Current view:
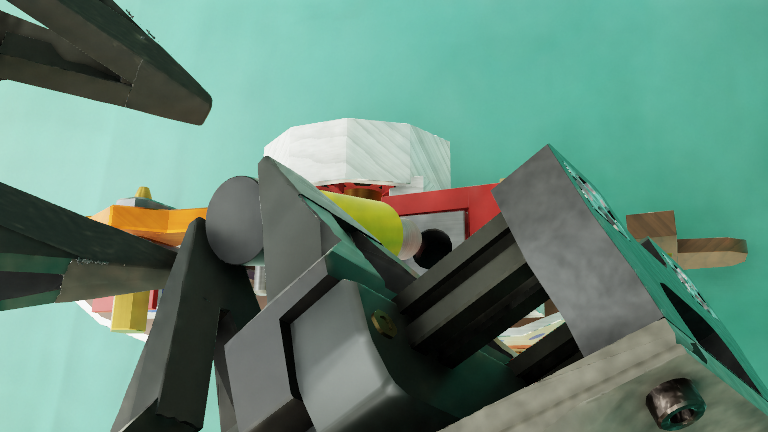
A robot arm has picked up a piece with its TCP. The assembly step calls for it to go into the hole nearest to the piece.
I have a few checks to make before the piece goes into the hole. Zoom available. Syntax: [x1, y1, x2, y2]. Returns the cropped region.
[340, 180, 480, 320]
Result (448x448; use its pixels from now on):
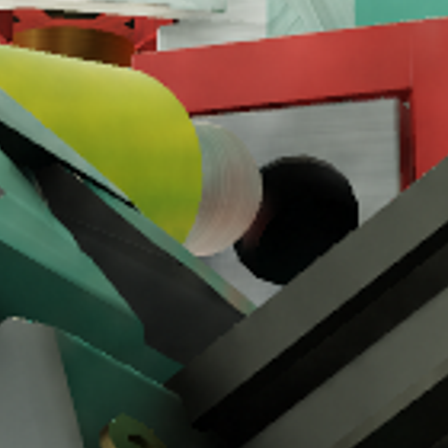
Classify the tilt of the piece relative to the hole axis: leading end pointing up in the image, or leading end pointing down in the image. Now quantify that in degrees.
10 degrees up
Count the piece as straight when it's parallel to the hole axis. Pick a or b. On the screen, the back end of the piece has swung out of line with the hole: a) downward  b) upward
a
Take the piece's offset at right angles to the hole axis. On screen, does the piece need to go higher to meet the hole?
No
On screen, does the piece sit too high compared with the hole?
Yes
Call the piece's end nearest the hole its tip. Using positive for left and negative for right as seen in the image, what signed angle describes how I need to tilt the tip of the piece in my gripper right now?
10°
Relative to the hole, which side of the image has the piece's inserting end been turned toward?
Right
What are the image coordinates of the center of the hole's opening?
[293, 220]
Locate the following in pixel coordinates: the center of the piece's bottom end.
[214, 190]
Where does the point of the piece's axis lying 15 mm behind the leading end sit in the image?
[140, 182]
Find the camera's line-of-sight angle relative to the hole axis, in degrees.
24
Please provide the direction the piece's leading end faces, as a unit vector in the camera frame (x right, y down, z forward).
[0.53, 0.08, 0.85]
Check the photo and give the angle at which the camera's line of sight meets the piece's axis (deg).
30
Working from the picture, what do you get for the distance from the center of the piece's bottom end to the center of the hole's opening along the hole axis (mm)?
9.7
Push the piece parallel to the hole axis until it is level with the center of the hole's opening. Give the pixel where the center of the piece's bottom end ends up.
[246, 212]
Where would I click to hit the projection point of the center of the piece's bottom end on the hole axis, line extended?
[263, 198]
